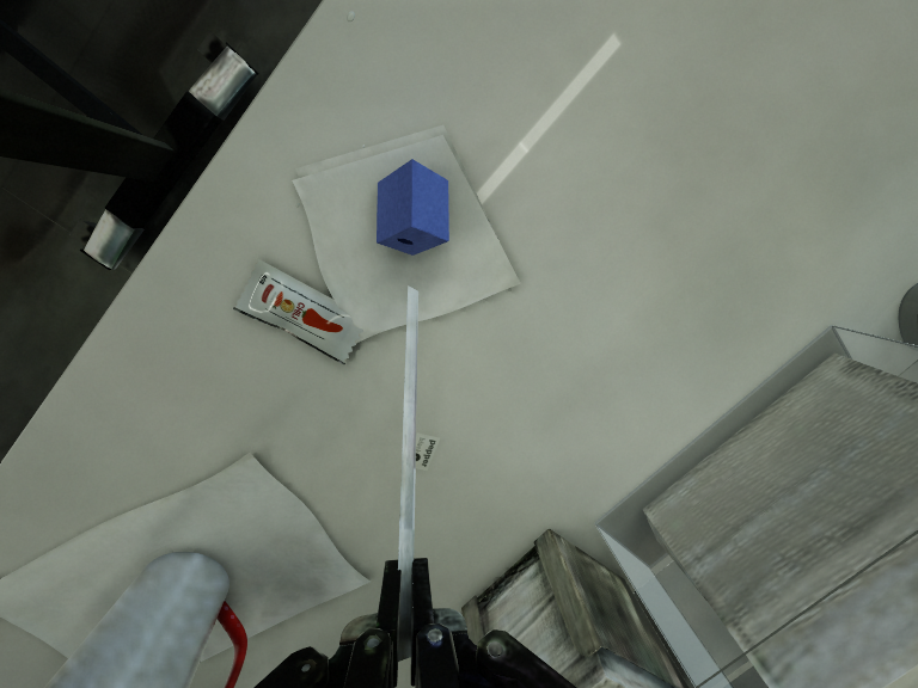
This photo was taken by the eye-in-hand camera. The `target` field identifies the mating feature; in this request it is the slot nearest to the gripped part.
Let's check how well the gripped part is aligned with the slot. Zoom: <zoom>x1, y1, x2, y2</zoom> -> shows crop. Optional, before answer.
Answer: <zoom>340, 230, 490, 380</zoom>
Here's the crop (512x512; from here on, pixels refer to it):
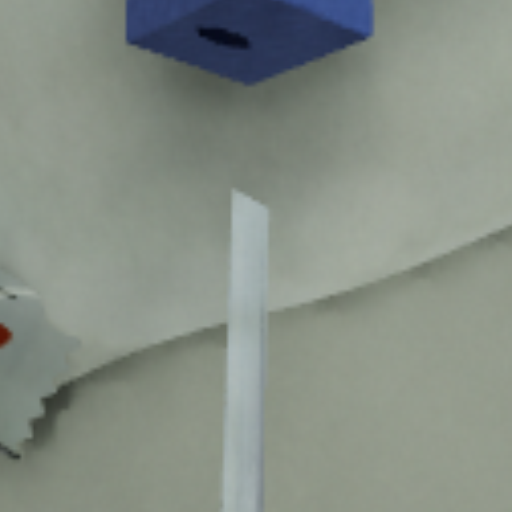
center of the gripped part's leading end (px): (250, 199)
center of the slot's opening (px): (223, 37)
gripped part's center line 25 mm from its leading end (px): (247, 317)
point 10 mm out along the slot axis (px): (223, 90)
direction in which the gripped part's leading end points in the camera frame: [-0.04, -0.88, 0.47]
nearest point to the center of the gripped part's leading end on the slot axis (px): (222, 199)
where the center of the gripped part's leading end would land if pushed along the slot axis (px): (251, 37)
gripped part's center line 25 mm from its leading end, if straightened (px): (250, 335)

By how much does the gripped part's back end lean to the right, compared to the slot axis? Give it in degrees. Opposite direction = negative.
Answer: -1

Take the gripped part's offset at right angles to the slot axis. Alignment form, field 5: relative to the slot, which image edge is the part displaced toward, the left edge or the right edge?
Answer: Right edge

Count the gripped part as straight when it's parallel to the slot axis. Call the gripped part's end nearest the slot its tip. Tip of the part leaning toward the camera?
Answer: No

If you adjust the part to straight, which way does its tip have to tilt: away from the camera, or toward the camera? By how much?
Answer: Toward the camera, 21 degrees
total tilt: 21°
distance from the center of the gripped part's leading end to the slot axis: 5.1 mm
